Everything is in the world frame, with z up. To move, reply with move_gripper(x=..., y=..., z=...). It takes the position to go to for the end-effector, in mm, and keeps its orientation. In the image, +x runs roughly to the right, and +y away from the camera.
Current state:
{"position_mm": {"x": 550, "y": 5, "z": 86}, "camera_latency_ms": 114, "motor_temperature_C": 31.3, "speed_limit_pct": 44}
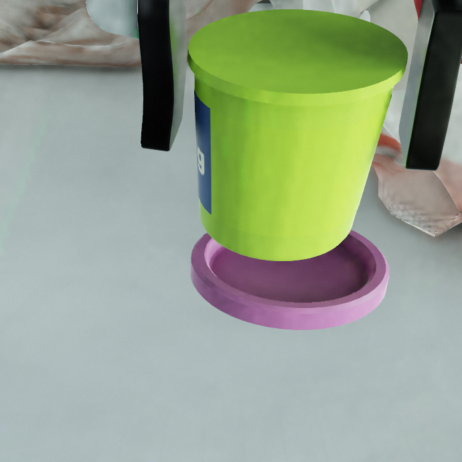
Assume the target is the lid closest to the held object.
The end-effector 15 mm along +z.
move_gripper(x=550, y=5, z=101)

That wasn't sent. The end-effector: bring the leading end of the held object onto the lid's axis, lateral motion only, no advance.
move_gripper(x=555, y=8, z=86)
